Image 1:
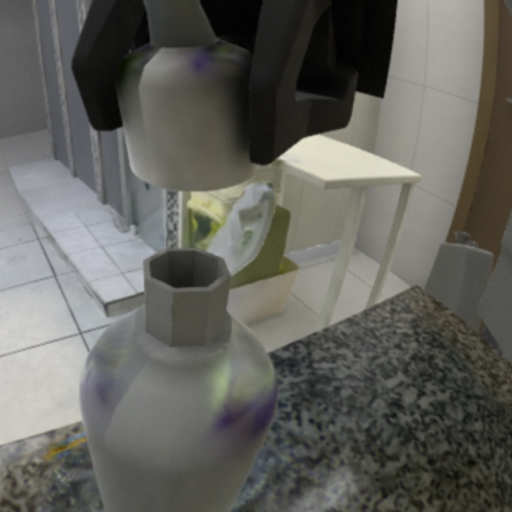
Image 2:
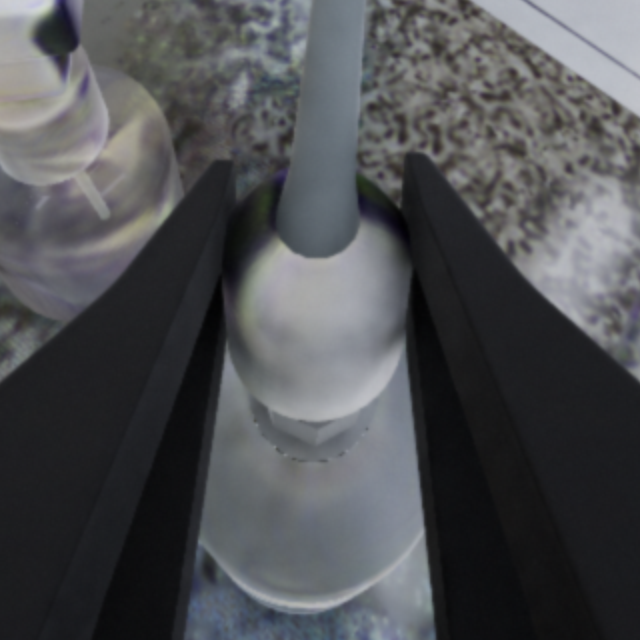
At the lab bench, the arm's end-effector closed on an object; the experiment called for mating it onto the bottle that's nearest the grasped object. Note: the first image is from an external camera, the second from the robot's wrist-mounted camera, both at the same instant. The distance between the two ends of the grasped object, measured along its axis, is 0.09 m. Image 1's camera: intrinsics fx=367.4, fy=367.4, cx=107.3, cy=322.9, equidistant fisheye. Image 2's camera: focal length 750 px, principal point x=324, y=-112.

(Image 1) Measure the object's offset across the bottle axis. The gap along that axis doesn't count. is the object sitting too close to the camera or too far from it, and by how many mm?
too far from the camera, 1.4 mm
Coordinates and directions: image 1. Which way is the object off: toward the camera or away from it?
Away from the camera, 1.4 mm.
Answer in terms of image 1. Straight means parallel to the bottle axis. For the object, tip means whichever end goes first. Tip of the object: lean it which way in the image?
Left
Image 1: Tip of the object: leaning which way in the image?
Right
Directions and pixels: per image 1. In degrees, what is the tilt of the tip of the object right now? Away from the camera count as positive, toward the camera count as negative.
+14°
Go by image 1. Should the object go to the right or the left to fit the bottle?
It should go to the left.
